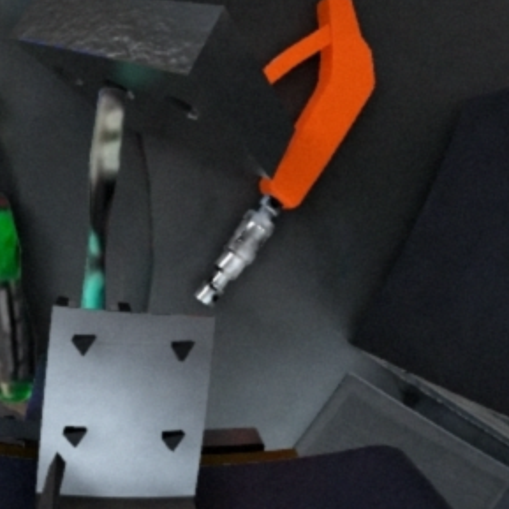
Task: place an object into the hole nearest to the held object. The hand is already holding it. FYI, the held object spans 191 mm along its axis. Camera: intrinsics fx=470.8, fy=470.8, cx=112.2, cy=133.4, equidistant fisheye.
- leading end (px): (113, 91)
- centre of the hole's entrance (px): (117, 89)
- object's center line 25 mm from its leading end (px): (105, 151)
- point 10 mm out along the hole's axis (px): (106, 109)
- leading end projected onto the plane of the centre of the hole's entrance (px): (118, 82)
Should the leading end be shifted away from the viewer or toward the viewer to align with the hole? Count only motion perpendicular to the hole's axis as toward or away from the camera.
away
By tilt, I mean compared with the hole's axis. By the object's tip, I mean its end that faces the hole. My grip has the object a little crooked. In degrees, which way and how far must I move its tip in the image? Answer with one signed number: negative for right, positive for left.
-22°
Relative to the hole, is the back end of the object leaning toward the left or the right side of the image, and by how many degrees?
Toward the right side, 22 degrees
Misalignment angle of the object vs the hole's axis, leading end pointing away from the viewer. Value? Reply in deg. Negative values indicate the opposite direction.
4
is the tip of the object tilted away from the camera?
yes
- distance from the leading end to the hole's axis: 10 mm
